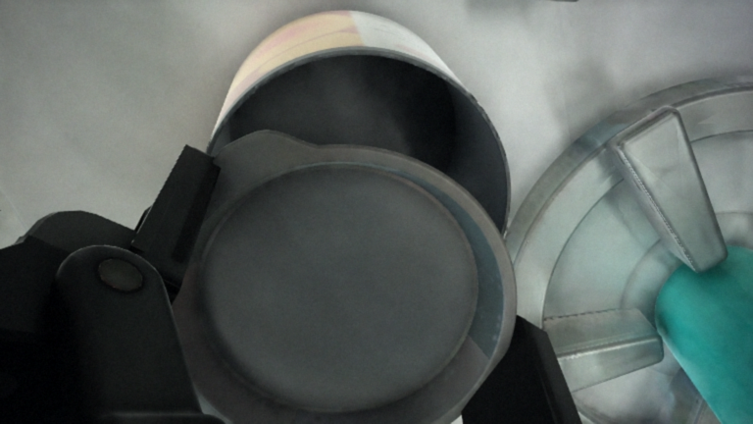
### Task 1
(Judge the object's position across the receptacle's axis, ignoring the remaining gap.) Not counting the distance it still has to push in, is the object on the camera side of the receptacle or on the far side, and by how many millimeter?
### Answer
On the far side, 14.2 mm.
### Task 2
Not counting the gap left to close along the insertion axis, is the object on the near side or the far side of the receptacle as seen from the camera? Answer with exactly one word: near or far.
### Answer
far
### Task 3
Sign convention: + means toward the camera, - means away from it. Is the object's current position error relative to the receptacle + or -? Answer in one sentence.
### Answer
The error is -.
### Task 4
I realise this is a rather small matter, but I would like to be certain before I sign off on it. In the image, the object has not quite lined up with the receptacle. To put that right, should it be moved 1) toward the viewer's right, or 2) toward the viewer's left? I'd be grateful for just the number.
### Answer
1
